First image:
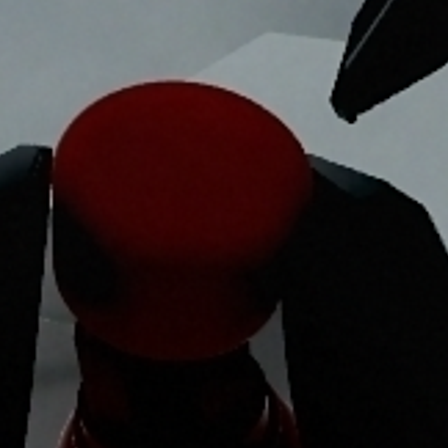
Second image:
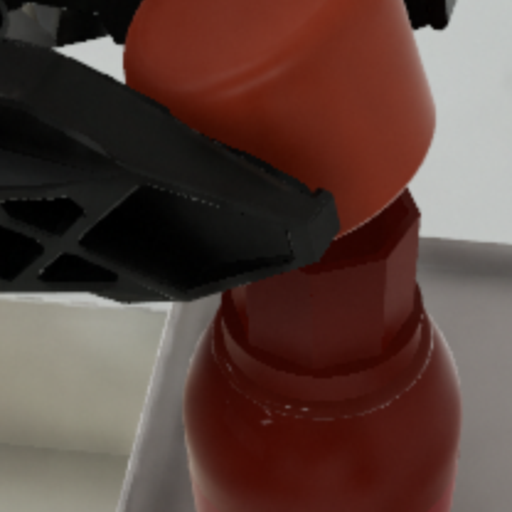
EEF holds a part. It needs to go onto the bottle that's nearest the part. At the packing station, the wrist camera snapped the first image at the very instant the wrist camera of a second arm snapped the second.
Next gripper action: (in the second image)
Swing the part's rear end 20.9° right, pivoting on its bottom. Shift the part 1.5 mm away from the camera. Then slide it straight on.
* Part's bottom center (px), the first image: (167, 262)
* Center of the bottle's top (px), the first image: (160, 308)
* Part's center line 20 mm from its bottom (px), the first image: (184, 157)
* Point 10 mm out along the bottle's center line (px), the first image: (152, 249)
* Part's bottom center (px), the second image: (314, 158)
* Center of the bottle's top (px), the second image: (322, 206)
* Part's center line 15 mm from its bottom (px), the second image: (262, 39)
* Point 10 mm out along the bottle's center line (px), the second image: (321, 131)
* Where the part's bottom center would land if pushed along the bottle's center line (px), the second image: (315, 215)
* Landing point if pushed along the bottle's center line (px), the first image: (173, 308)
